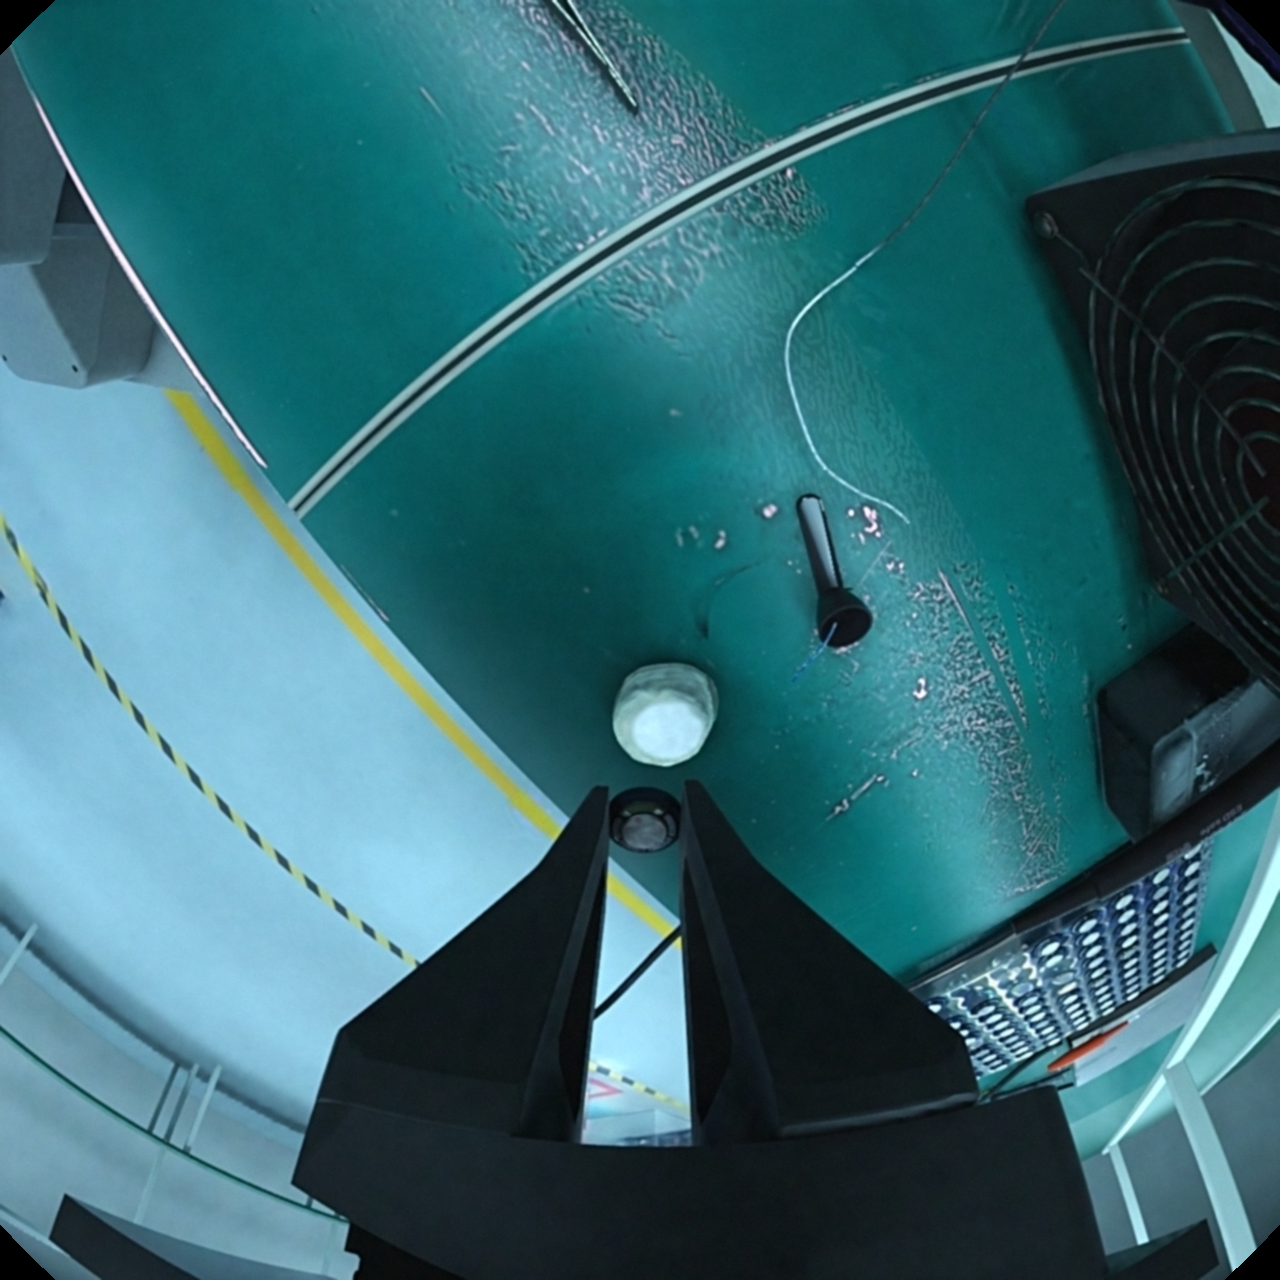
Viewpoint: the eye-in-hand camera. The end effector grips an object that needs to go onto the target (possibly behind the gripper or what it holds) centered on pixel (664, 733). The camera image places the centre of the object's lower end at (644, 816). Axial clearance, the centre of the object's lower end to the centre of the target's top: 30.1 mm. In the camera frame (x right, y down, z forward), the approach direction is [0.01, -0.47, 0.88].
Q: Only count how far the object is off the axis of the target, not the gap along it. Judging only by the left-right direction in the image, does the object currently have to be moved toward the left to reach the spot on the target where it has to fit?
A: No
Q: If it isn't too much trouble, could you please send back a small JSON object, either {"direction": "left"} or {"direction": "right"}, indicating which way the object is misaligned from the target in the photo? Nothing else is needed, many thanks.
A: {"direction": "left"}
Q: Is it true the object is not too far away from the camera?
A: Yes
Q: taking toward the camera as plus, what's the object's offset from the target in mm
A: +2 mm
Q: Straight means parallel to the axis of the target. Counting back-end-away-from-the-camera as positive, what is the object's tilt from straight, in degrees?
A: -3 degrees
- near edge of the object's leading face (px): (643, 786)
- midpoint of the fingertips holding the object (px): (645, 806)
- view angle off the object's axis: 42°
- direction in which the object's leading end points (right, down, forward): [0.02, -0.42, 0.91]
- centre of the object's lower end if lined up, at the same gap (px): (667, 822)
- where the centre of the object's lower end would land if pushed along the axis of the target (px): (645, 728)
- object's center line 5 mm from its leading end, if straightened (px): (644, 834)
